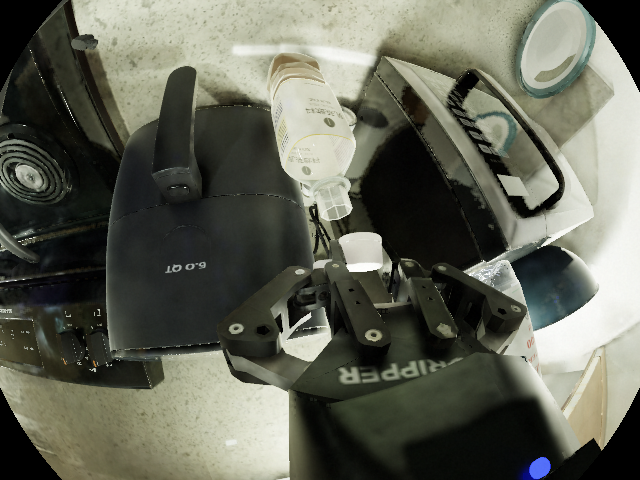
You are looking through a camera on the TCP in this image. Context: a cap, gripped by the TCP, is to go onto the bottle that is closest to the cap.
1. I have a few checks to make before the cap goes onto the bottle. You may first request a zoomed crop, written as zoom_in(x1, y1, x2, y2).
zoom_in(280, 180, 400, 300)
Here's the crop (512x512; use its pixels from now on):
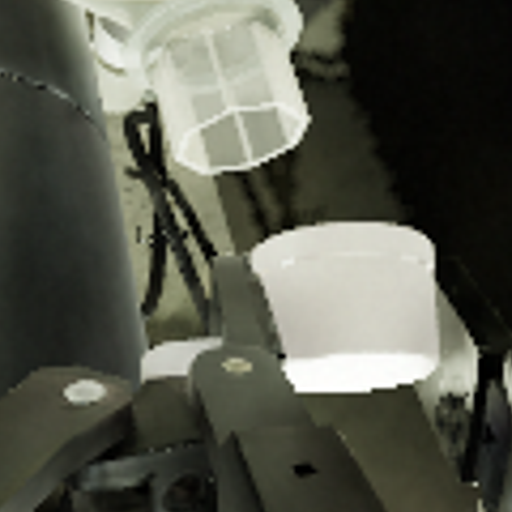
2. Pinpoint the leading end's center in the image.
(341, 253)
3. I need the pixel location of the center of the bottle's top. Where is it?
(241, 139)
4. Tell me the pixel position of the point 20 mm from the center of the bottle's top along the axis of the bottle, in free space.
(273, 245)
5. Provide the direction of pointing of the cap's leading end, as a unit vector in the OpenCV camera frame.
[-0.01, -0.95, 0.31]
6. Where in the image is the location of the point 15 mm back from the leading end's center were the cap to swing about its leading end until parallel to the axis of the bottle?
(368, 340)
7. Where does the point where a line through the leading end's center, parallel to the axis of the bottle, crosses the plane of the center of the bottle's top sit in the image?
(297, 118)
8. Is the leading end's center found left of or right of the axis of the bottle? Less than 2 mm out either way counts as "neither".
Right
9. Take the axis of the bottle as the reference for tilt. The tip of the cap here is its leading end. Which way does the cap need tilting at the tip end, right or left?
Left
